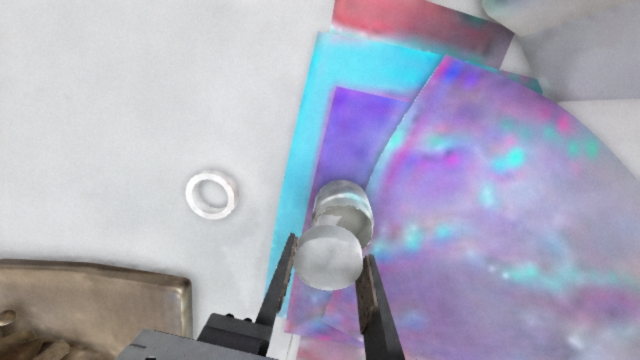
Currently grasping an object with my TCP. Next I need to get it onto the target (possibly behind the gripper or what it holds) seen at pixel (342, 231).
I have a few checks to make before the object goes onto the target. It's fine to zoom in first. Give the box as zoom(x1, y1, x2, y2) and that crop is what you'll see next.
zoom(270, 160, 420, 310)
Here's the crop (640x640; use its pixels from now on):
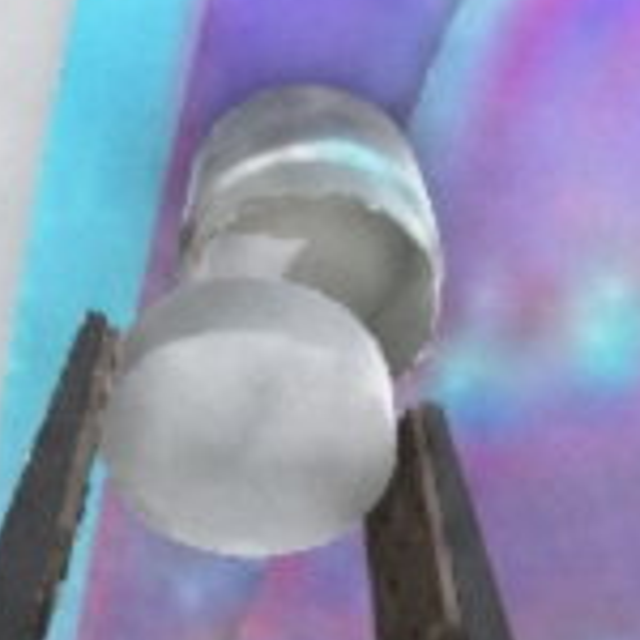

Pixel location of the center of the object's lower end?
(248,388)

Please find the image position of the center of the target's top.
(310,304)

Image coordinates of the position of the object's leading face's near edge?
(245,272)

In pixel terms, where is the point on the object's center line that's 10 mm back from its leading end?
(246,429)

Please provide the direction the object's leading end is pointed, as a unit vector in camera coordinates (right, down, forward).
[0.07, -0.44, 0.90]

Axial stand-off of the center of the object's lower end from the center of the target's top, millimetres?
6.1 mm

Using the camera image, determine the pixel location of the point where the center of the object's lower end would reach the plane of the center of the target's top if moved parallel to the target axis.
(249,369)

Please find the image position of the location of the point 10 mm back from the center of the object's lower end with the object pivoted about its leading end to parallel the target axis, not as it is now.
(247,422)

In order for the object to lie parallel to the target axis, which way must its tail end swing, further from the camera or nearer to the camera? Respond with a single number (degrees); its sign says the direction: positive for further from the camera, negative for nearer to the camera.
-8

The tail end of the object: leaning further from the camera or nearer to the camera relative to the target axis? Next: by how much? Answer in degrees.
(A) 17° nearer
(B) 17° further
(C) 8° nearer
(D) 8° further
D

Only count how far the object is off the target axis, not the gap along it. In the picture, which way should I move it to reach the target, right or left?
right

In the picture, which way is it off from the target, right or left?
left

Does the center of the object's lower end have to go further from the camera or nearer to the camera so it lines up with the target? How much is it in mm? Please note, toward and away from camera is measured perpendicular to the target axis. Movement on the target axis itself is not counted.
13.4 mm nearer

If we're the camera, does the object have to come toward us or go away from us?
toward us

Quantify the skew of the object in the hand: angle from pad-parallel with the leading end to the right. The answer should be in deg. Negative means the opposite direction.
0

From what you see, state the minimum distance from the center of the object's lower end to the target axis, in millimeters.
17.4
